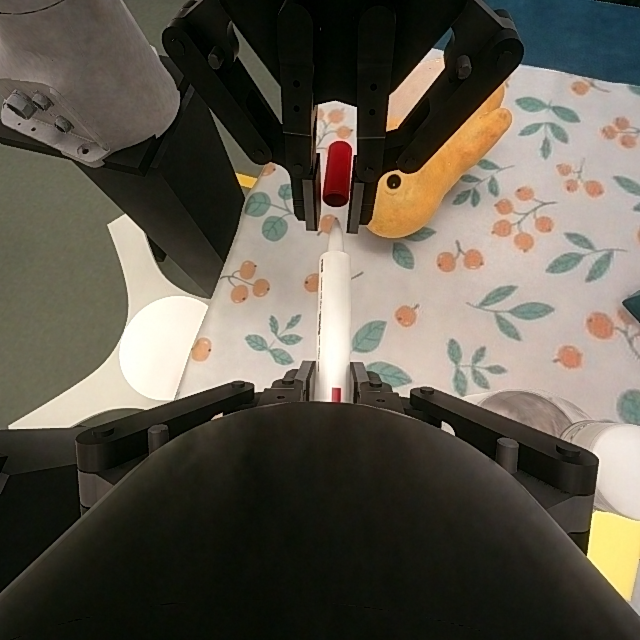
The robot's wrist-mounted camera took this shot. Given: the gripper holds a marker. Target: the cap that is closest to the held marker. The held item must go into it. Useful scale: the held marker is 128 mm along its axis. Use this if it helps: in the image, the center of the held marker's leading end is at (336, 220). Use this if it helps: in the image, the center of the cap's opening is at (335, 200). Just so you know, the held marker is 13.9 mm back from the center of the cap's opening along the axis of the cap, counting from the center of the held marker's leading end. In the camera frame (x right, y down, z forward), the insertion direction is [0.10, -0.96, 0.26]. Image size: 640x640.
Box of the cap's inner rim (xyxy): [324, 193, 346, 207]
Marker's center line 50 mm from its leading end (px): (334, 297)
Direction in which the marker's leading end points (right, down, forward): [0.04, -0.93, 0.35]
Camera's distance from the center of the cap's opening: 22.4 cm
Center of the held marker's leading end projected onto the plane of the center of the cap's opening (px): (338, 200)

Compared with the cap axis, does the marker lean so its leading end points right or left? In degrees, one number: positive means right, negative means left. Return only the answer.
-3

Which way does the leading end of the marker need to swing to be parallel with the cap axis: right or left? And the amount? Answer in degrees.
Right, 3°

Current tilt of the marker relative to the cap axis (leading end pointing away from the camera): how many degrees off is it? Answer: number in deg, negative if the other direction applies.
5
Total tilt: 6°
